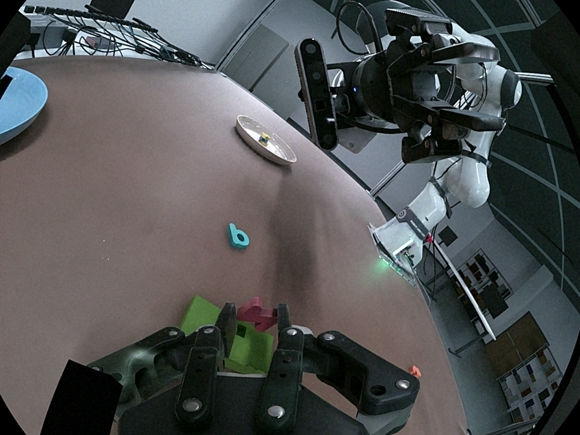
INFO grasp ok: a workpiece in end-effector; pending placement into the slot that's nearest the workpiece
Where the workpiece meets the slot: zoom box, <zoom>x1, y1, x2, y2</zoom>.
<zoom>190, 280, 290, 380</zoom>
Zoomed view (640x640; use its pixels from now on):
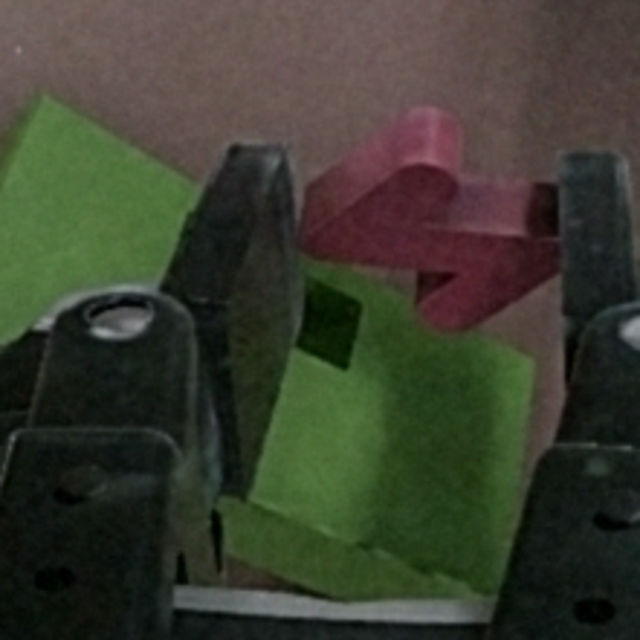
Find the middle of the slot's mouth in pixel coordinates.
[267, 292]
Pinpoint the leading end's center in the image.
[373, 270]
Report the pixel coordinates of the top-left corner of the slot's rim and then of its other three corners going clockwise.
[188, 209], [363, 303], [347, 372], [164, 278]
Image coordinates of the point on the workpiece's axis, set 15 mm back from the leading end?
[459, 209]
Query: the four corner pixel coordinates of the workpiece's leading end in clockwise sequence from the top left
[298, 196], [450, 285], [448, 340], [289, 252]
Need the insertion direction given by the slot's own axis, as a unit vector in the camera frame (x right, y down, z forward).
[-0.63, 0.65, 0.42]
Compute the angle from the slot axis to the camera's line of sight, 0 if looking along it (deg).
37
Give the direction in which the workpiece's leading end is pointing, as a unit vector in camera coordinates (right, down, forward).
[-0.71, 0.65, 0.27]
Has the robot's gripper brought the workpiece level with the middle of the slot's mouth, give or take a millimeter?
No
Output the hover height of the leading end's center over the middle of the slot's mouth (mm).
25
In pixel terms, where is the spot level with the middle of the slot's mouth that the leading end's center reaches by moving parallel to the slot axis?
[270, 342]
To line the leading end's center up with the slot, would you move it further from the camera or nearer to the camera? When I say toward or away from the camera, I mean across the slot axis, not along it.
Further
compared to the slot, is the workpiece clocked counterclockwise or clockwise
counterclockwise
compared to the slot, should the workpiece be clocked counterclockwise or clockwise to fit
clockwise
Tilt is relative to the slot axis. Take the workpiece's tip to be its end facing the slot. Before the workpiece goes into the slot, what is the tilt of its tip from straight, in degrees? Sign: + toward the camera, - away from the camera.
+10°
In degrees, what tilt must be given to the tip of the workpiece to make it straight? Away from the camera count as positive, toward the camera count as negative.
+10°
